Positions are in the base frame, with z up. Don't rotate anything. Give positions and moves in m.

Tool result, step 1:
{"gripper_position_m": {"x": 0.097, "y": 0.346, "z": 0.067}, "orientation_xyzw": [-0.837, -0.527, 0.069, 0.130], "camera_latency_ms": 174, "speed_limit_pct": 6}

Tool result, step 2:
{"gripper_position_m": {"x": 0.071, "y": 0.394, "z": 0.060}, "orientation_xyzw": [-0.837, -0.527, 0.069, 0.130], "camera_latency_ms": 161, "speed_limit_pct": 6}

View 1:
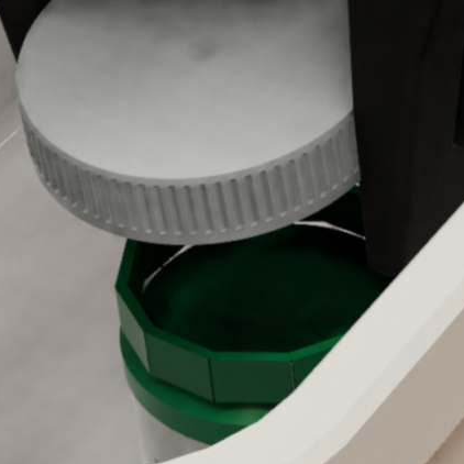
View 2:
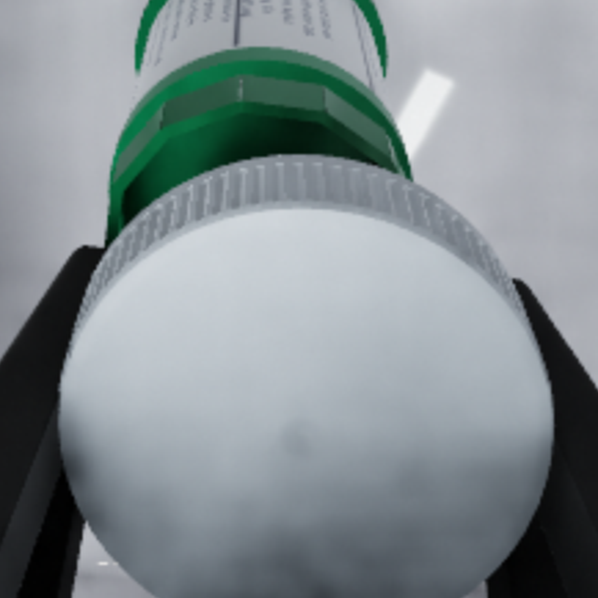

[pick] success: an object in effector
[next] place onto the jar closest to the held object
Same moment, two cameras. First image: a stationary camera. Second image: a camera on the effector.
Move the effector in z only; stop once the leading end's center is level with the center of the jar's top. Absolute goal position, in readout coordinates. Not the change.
{"x": 0.071, "y": 0.394, "z": 0.039}
